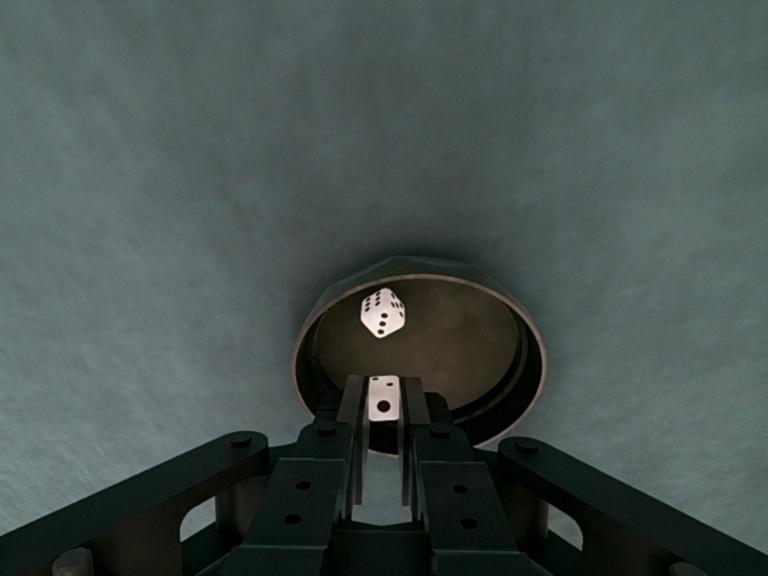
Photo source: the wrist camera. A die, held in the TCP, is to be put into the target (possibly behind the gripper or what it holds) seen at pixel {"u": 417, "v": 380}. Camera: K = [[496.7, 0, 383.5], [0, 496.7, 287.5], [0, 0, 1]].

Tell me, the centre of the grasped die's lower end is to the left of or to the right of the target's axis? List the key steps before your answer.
Leading end at (384, 389), target at (417, 380)
Gap along the axis ≈ 3.4 mm
Pushed straight in, it lands at (384, 382)
Its miss has a component of 33.2 px to the left
Scale that way ≈ 3.06 px/mm
Offset = 33.2 / 3.06 = 10.8 mm
So: left
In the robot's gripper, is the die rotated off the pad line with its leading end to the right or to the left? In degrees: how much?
0°
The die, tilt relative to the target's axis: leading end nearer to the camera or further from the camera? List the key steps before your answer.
If it were straight, the die would be seen about 46° from end-on
It's seen about 26° from end-on
Its tail end leans 46 - 26 = 20° nearer to the camera, so its leading end points further from the camera
So: further
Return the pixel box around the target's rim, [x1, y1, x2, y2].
[295, 278, 541, 455]
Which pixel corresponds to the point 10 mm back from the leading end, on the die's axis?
(383, 404)
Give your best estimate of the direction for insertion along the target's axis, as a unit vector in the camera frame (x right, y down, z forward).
[0.02, -0.57, 0.82]
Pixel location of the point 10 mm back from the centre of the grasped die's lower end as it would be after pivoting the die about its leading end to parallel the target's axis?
(383, 413)
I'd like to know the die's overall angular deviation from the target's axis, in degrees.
20°
